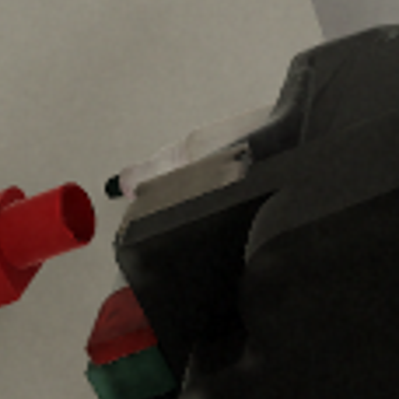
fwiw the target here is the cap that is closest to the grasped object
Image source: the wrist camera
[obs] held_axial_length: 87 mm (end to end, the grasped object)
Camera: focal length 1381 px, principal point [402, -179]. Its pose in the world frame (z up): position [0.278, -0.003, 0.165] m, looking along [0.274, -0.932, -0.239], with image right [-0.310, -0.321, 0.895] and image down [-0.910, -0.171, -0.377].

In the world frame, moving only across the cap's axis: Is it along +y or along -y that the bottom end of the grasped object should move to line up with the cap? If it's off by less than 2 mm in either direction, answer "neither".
+y
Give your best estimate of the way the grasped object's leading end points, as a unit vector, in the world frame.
[0.04, 0.00, -1.00]
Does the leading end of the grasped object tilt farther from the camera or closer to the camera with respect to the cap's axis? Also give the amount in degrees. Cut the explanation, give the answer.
0°
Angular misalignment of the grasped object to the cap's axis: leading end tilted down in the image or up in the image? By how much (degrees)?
Up, 2°
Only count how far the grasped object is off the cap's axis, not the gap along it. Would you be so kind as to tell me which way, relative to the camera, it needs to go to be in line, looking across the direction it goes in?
Toward the camera
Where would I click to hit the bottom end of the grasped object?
[106, 190]
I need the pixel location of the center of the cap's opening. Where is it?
[78, 213]
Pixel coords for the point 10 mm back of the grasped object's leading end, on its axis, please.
[167, 171]
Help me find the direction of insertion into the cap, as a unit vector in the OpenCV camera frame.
[-0.89, 0.38, 0.24]
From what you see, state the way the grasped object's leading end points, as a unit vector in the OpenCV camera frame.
[-0.91, 0.34, 0.25]
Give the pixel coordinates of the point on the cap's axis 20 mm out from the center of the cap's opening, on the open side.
[201, 167]
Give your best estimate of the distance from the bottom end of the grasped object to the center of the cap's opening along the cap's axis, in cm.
0.17 cm
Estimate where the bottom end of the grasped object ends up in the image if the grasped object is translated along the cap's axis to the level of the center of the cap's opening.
[96, 194]
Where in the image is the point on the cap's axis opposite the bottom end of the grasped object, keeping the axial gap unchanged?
[88, 209]
